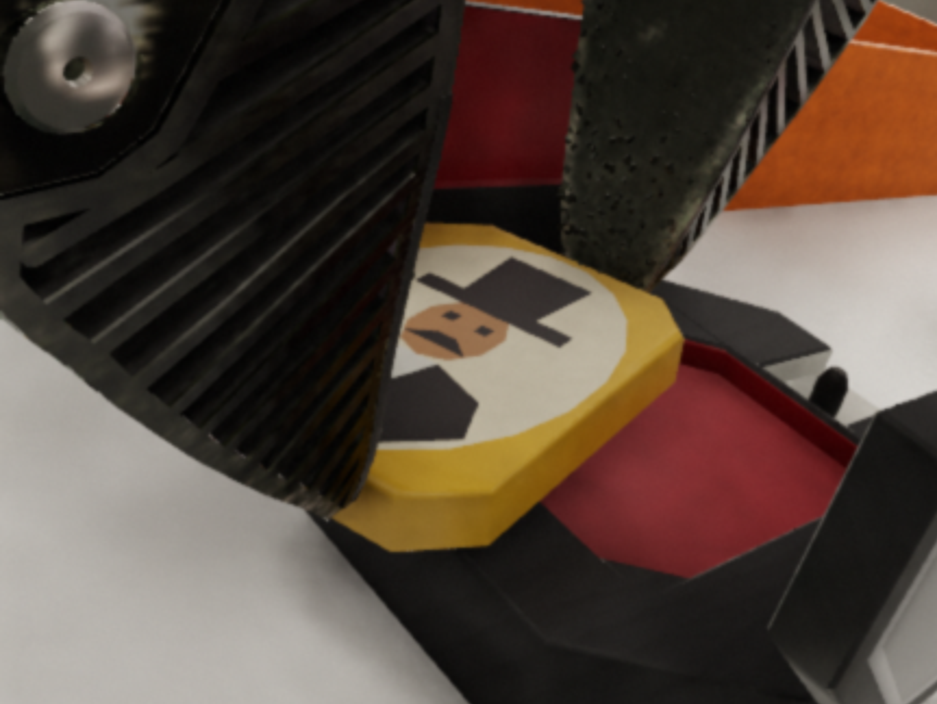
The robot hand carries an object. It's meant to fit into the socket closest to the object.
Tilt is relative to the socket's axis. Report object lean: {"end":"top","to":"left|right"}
{"end":"top","to":"left"}

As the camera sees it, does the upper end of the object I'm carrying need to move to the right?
Yes

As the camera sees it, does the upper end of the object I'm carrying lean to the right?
No

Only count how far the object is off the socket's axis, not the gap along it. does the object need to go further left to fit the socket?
no

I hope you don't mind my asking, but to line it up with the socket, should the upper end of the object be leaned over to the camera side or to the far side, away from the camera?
Far side

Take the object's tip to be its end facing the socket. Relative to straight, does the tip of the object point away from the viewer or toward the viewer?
away

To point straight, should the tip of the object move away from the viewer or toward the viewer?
toward

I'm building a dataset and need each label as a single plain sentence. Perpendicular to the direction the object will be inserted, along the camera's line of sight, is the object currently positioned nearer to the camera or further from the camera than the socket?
It is positioned nearer to the camera.

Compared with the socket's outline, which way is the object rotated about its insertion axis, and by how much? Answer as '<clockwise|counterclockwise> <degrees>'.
counterclockwise 17

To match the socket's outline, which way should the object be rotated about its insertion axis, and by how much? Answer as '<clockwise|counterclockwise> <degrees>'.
clockwise 17
